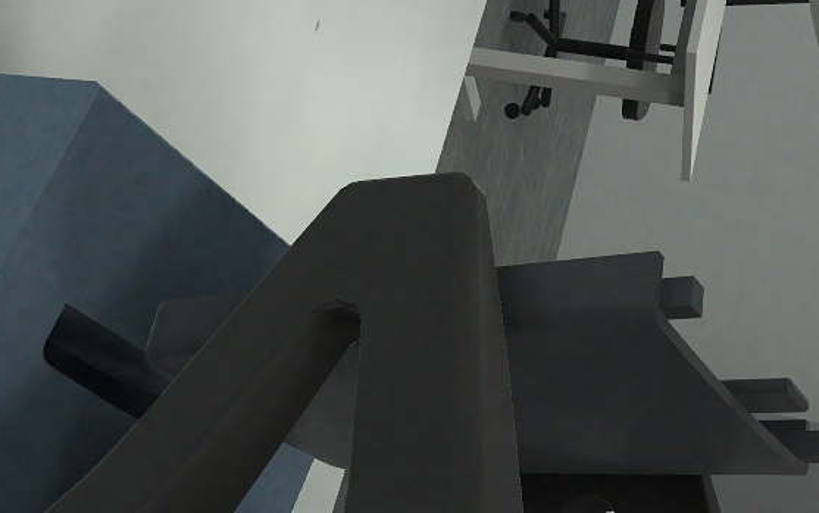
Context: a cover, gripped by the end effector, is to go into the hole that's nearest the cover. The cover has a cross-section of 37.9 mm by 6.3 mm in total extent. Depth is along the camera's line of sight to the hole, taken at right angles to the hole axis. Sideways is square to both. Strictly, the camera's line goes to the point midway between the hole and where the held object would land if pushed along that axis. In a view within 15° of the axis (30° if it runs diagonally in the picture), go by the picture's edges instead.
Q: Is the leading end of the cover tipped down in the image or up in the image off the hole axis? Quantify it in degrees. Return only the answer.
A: 13° down
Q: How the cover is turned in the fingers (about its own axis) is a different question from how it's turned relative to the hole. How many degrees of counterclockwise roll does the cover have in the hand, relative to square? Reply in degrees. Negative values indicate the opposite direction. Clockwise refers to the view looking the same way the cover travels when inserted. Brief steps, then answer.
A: Across its leading end, its midline runs from (241, 424) to (255, 372)
Square in the fingers, that would run from (240, 424) to (256, 373)
So it's rolled about 2° counterclockwise
=> 2
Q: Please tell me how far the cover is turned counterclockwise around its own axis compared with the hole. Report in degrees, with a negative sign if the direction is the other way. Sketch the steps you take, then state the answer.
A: Across its leading end, its midline runs from (241, 424) to (255, 372)
Matched to the hole, that would run from (241, 424) to (255, 372)
So it's rolled about 0°
=> 0
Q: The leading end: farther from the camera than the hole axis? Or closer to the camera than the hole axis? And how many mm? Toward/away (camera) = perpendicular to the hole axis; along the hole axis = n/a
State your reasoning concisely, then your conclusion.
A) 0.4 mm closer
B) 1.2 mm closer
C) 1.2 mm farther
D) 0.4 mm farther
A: Leading end at (248, 398), hole at (163, 399)
Gap along the axis ≈ 11.5 mm
Pushed straight in, it lands at (178, 378)
Its miss has a component of 7.4 px farther from the camera
Scale that way ≈ 6.06 px/mm
Offset = 7.4 / 6.06 = 1.2 mm
=> C
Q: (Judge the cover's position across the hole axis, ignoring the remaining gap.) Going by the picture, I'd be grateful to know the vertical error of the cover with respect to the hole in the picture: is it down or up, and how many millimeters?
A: Up, 2.8 mm
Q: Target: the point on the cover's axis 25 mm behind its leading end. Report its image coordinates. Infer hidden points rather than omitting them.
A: (431, 391)
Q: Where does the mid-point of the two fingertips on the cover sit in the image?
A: (528, 285)
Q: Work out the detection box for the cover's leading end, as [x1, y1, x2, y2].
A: [136, 313, 343, 465]
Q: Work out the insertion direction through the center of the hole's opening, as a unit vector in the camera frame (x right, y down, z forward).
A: [-0.81, -0.09, 0.58]
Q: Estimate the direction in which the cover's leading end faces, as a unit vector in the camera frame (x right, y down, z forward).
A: [-0.83, 0.14, 0.54]
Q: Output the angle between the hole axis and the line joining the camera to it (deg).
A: 45
